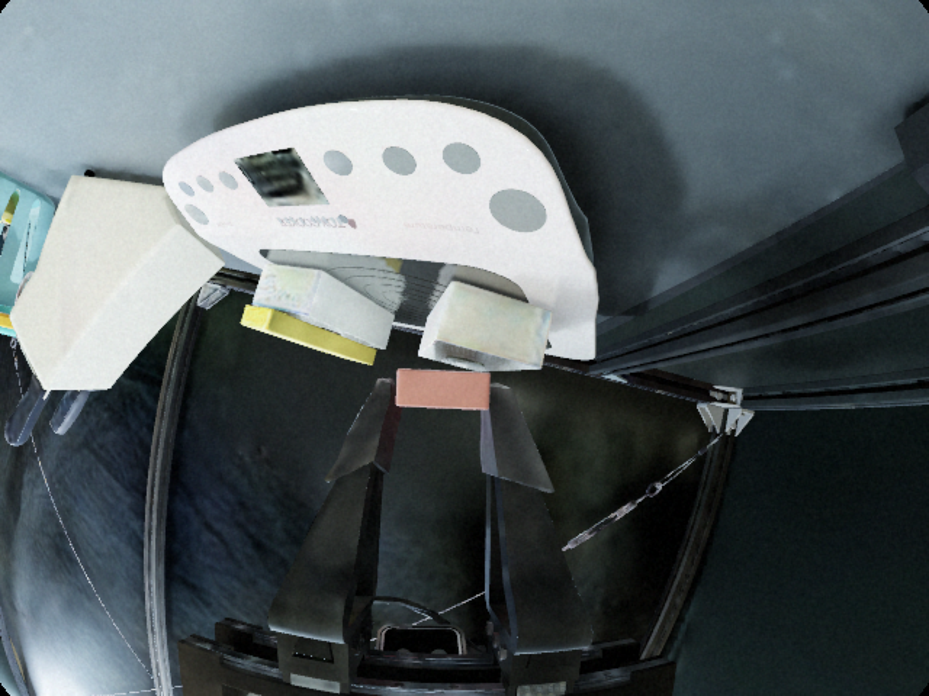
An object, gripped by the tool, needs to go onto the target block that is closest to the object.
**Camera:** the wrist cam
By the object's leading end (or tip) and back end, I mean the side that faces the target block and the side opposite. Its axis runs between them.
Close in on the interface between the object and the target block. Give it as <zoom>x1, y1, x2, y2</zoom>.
<zoom>300, 210, 610, 520</zoom>
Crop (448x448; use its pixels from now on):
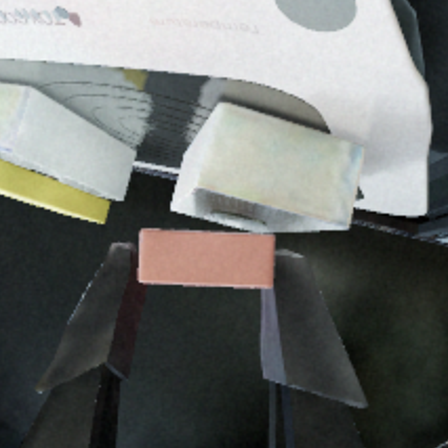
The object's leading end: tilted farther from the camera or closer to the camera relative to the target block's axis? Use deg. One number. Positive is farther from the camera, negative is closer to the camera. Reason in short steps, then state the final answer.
If it were straight, the object would be seen about 86° from end-on
It's seen about 90° from end-on
Its back end leans 90 - 86 = 4° farther from the camera, so its leading end points closer to the camera
So: -4
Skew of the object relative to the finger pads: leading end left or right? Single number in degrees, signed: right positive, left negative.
0
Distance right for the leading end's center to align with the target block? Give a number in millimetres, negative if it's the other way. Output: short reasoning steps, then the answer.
Leading end at (208, 230), target block at (240, 220)
Gap along the axis ≈ 6.0 mm
Pushed straight on, it lands at (214, 206)
Its miss has a component of 28.6 px left
Scale that way ≈ 3.78 px/mm
Offset = 28.6 / 3.78 = 7.6 mm
So: 7.6
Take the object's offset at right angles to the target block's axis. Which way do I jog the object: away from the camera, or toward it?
away
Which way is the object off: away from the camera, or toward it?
toward
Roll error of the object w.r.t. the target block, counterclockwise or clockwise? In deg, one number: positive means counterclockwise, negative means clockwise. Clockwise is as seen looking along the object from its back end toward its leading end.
9
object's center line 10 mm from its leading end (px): (206, 270)
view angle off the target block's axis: 85°
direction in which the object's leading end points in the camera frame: [0.04, -1.00, 0.06]
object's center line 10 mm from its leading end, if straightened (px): (198, 269)
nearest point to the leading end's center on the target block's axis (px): (235, 241)
